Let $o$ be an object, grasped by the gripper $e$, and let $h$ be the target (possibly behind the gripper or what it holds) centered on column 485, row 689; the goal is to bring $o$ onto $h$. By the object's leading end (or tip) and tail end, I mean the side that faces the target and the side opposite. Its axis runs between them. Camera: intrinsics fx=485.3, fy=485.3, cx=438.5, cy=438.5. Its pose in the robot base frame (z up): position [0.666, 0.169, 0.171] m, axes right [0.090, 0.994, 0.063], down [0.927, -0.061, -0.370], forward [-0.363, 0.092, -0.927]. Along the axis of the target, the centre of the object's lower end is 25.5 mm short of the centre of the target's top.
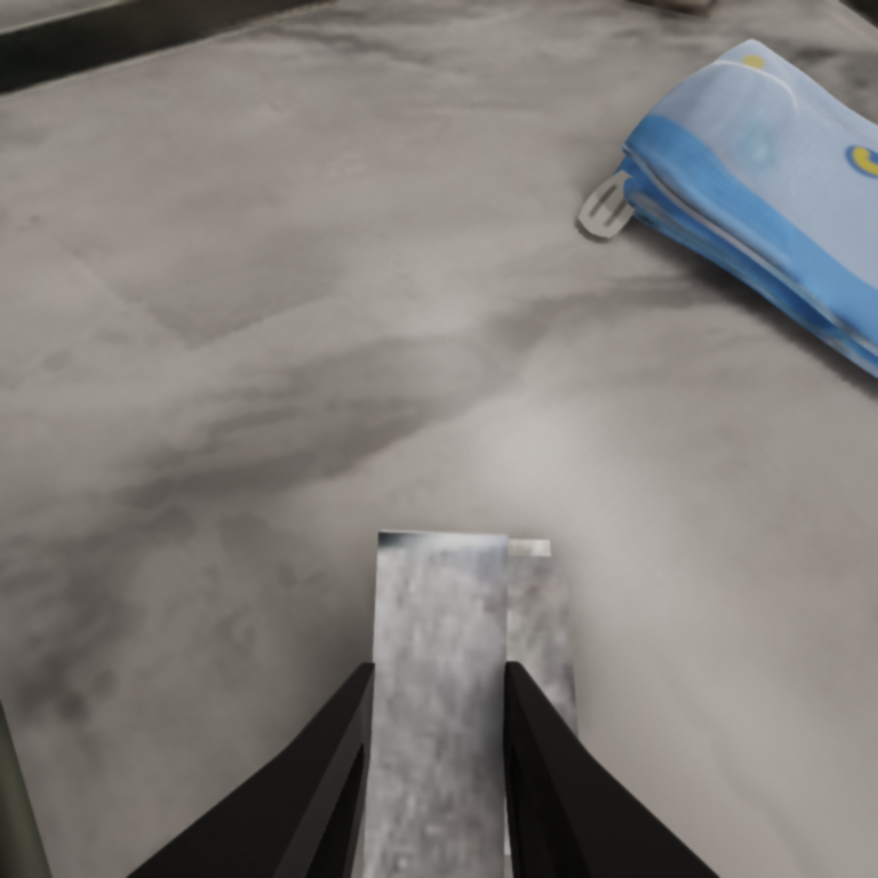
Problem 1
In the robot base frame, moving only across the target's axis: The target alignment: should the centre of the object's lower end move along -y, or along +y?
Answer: +y

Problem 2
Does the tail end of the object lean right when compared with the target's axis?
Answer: No

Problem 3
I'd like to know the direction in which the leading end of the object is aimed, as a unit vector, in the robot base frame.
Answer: [-0.24, 0.10, -0.97]

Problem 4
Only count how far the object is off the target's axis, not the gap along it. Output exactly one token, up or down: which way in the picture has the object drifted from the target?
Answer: up

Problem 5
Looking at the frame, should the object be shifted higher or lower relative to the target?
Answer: Lower

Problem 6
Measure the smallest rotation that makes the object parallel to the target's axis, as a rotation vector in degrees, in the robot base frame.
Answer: [-6, -14, 0]

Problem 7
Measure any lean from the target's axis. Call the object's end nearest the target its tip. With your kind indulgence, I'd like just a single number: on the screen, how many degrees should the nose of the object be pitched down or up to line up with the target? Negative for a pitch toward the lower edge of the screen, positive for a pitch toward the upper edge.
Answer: -14°

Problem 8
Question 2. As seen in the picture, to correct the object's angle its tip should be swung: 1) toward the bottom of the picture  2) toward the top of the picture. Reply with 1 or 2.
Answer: 1

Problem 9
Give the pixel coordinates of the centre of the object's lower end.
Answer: (438, 698)

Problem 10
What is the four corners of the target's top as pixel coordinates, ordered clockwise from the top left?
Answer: (399, 550), (565, 555), (588, 856), (384, 856)

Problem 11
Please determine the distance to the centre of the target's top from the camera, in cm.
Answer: 15.1 cm

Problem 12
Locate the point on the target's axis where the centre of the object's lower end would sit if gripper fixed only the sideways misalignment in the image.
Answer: (502, 701)

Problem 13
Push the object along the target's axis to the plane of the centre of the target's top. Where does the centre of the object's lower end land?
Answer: (432, 686)
